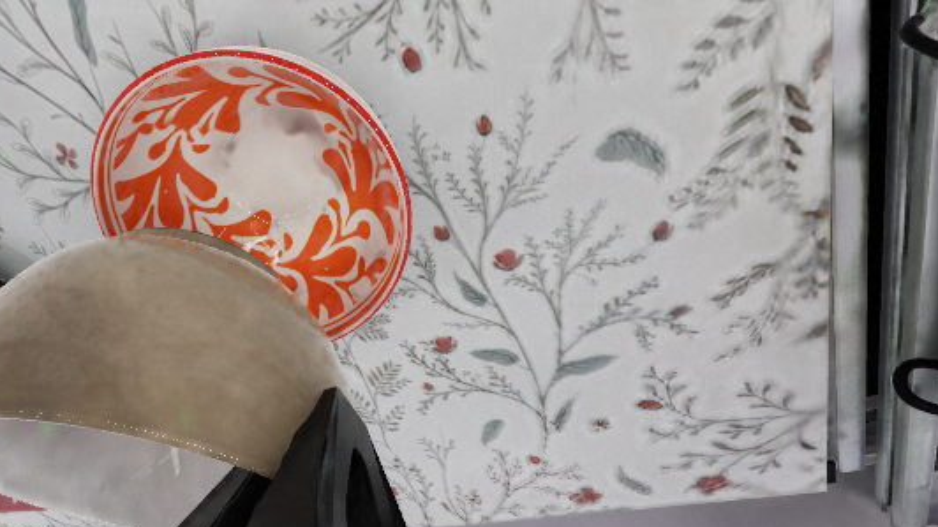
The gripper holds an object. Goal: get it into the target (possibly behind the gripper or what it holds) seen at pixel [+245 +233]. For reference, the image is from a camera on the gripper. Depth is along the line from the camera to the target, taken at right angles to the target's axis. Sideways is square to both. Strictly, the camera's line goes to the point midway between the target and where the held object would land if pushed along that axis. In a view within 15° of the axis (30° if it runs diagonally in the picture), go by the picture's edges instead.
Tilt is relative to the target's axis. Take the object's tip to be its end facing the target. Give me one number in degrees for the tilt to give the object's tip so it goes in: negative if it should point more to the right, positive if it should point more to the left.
-10°
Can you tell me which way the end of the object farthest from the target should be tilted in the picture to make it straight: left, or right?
Left
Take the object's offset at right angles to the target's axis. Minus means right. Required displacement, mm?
-6.4 mm
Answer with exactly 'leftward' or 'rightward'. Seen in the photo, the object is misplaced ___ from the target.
leftward
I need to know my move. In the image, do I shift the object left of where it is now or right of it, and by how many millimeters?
Right of it, 6.4 mm
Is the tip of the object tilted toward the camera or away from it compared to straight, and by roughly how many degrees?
Toward the camera, 15°
